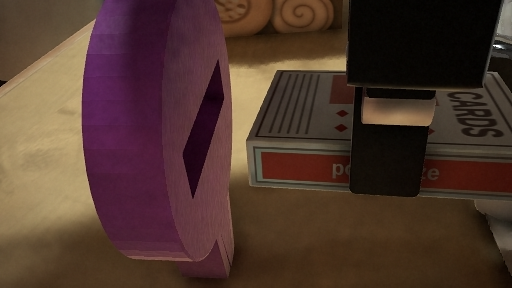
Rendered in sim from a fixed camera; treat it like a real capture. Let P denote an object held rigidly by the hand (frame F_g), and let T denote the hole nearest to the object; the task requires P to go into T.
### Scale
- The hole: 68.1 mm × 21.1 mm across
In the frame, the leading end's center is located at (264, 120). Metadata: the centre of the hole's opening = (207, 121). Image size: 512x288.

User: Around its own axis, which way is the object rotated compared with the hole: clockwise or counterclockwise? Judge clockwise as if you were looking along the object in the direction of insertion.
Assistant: Clockwise
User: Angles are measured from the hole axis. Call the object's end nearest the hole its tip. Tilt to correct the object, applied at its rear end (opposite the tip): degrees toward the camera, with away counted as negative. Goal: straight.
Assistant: -4°
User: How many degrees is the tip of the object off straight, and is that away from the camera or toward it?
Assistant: 4°, away from the camera
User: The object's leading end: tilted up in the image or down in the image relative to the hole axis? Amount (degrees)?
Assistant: 2 degrees up
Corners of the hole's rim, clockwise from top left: (218, 57), (224, 98), (192, 200), (182, 154)
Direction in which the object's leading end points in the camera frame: [-0.98, -0.04, 0.20]
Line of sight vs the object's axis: 79 degrees
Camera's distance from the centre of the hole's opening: 18.6 cm
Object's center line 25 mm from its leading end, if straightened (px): (329, 120)
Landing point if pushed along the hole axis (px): (206, 121)
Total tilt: 4 degrees
